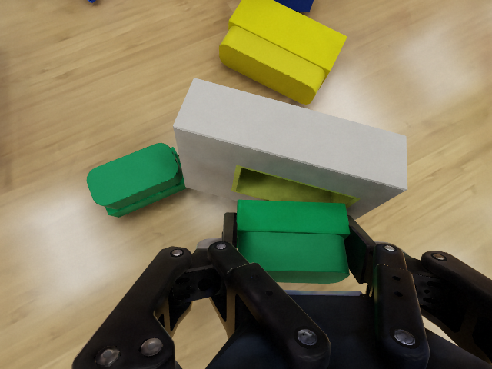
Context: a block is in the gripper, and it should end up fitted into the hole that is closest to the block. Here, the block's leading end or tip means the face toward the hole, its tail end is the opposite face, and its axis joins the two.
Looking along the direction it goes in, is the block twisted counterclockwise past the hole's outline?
Yes.
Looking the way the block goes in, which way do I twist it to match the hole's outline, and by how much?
Clockwise, 6°
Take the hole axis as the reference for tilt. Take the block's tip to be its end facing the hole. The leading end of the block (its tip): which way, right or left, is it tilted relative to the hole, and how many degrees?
Left, 13°
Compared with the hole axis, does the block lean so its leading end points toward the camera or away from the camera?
away
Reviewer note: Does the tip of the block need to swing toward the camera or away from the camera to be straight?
The tip needs to swing 5° toward the camera.
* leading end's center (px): (287, 212)
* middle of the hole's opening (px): (289, 194)
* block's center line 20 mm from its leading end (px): (289, 243)
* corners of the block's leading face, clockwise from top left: (237, 199), (345, 203), (329, 224), (236, 221)
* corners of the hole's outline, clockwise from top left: (241, 167), (354, 198), (329, 216), (235, 191)
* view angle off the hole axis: 65°
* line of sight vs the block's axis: 65°
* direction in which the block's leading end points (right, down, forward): [0.02, -0.85, 0.52]
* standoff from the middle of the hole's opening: 11.1 mm
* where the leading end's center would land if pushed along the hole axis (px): (290, 197)
